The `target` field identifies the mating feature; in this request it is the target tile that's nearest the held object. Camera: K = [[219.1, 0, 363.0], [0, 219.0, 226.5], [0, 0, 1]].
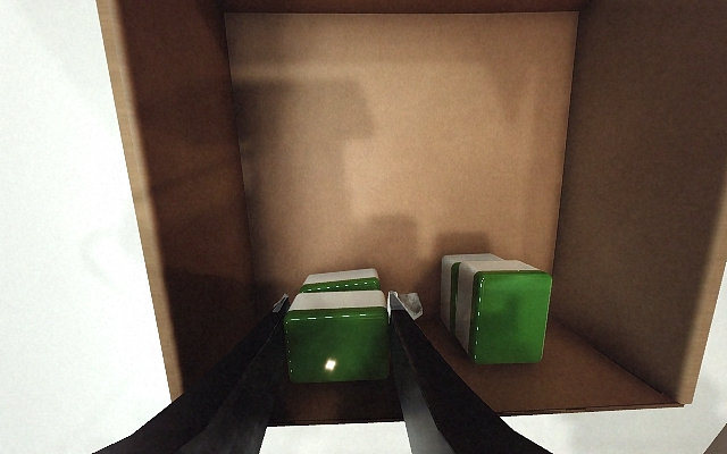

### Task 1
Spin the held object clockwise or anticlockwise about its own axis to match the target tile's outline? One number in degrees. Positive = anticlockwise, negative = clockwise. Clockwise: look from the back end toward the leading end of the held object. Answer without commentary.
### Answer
3

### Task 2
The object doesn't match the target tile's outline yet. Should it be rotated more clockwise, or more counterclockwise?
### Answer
It should be rotated more counterclockwise.

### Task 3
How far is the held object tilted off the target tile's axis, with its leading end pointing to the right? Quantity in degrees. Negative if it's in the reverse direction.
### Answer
0

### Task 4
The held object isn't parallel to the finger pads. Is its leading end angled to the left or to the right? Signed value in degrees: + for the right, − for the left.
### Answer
0

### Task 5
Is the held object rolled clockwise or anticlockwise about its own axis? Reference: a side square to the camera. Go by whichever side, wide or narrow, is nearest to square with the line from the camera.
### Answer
anticlockwise

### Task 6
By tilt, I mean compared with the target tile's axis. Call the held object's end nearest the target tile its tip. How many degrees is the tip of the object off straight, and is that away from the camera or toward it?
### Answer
3°, toward the camera

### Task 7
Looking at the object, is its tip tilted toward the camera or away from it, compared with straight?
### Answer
toward

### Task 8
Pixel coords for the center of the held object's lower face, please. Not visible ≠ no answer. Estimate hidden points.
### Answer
(341, 319)

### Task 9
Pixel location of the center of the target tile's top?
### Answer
(342, 313)

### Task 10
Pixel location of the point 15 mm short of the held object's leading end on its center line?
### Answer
(339, 339)

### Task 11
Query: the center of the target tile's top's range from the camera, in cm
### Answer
12.8 cm

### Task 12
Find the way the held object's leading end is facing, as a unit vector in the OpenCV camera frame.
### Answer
[-0.02, -0.20, 0.98]

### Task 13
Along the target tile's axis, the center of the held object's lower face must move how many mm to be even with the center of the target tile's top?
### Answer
5.7 mm

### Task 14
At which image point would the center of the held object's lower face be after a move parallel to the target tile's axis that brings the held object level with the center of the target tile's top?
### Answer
(342, 313)

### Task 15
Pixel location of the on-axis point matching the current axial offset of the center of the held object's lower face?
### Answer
(341, 319)
